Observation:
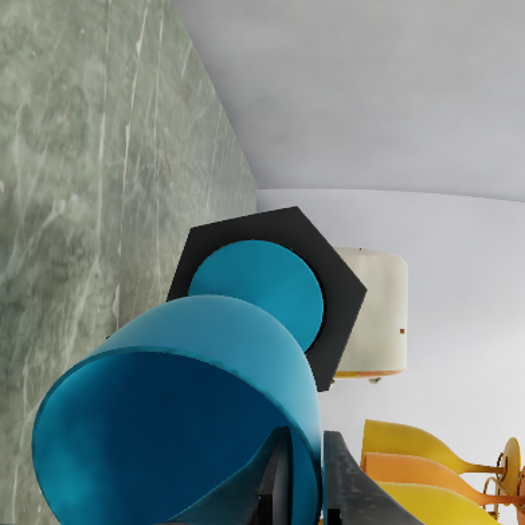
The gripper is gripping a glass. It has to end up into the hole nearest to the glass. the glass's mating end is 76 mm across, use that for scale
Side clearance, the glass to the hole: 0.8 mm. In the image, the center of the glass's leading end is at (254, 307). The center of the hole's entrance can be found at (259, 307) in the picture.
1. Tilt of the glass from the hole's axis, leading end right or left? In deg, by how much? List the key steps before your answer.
Leading end at (254, 307)
50 mm back along its center line: (238, 338)
If it were straight, that would be at (238, 309)
The difference has a component of 0.9 px left
At about 2.13 px/mm, that's 0.9 / 2.13 = 0.4 mm
Its back end leans asin(0.4 / 50) = 0° that way
Answer: 0°
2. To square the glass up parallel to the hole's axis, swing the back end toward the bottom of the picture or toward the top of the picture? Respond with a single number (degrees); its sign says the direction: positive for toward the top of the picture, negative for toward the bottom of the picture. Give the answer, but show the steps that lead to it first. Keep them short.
Leading end at (254, 307)
50 mm back along its center line: (238, 338)
If it were straight, that would be at (238, 309)
The difference has a component of 28.8 px toward the bottom of the picture
At about 2.15 px/mm, that's 28.8 / 2.15 = 13.4 mm
Its back end leans asin(13.4 / 50) = 16° that way, so its leading end points toward the top of the picture
Answer: 16
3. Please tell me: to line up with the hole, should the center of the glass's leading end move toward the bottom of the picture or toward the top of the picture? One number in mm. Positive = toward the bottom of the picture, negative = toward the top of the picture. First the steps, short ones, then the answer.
Leading end at (254, 307), hole at (259, 307)
Gap along the axis ≈ 10.3 mm
Pushed straight in, it lands at (257, 306)
Its miss has a component of 1.2 px toward the top of the picture
Scale that way ≈ 1.72 px/mm
Offset = 1.2 / 1.72 = 0.7 mm
Answer: 0.7
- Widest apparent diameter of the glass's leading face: 135 px
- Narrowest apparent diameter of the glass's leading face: 127 px
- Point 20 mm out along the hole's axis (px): (253, 308)
